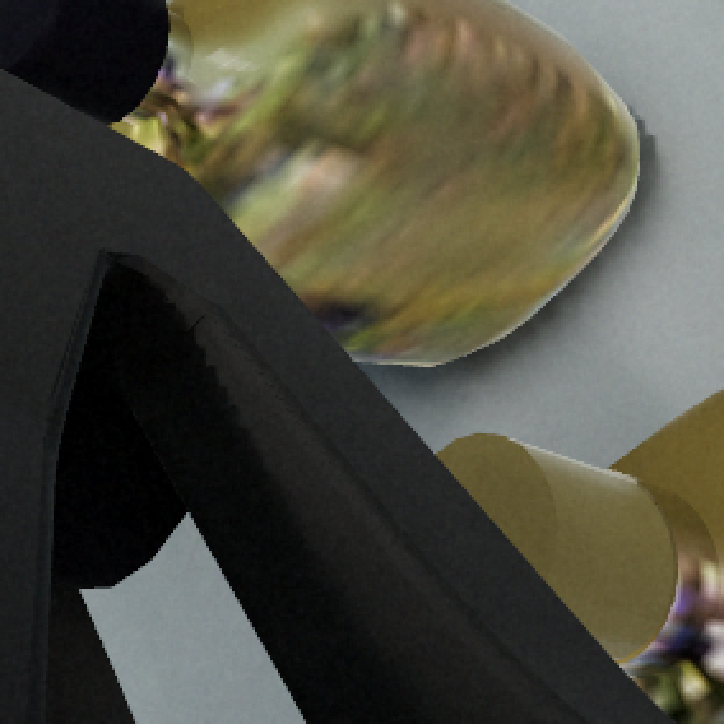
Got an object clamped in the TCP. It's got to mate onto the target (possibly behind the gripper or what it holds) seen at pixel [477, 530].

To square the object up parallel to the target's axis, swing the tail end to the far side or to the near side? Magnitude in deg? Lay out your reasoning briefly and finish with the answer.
If it were straight, the object would be seen about 51° from end-on
It's seen about 59° from end-on
Its tail end leans 59 - 51 = 8° to the far side, so its leading end points to the near side
Final answer: Near side, 8 deg
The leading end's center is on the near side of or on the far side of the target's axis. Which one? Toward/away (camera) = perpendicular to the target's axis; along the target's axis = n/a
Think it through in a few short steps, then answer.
Leading end at x=136, y=434, target at x=477, y=530
Gap along the axis ≈ 30.2 mm
Pushed straight on, it lands at x=529, y=548
Its miss has a component of 54.9 px to the near side
Scale that way ≈ 13.84 px/mm
Offset = 54.9 / 13.84 = 4.0 mm
Final answer: Near side
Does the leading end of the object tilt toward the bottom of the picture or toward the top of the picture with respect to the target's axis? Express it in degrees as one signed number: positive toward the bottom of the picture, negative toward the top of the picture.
6
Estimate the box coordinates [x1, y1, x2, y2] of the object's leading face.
[47, 286, 234, 592]
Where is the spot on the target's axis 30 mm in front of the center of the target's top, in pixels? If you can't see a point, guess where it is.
x=93, y=419
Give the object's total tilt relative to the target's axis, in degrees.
10 deg
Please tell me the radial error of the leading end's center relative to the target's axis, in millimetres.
4.0 mm
